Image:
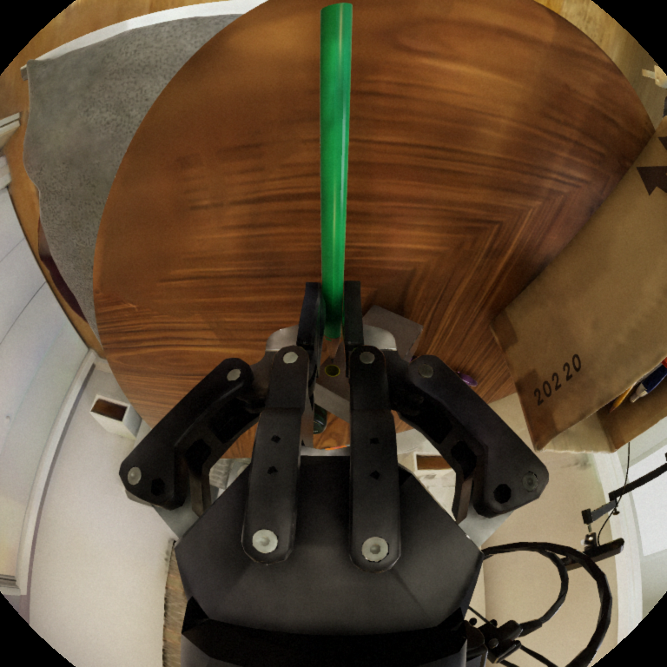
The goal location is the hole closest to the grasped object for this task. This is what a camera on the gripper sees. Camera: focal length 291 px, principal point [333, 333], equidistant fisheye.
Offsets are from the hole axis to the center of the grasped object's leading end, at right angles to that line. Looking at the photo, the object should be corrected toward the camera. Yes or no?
Yes
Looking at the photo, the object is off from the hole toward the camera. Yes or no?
No
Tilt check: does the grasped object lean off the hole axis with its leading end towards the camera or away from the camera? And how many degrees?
0 degrees
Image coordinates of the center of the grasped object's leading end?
[332, 363]
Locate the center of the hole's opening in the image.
[332, 370]
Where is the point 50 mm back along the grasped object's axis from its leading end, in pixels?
[333, 291]
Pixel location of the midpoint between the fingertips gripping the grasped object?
[334, 299]
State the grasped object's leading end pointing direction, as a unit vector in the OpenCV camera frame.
[-0.01, 0.68, 0.73]
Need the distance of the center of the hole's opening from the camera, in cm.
15.9 cm
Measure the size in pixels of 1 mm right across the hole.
1.8
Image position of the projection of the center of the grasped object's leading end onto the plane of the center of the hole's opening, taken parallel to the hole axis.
[332, 365]
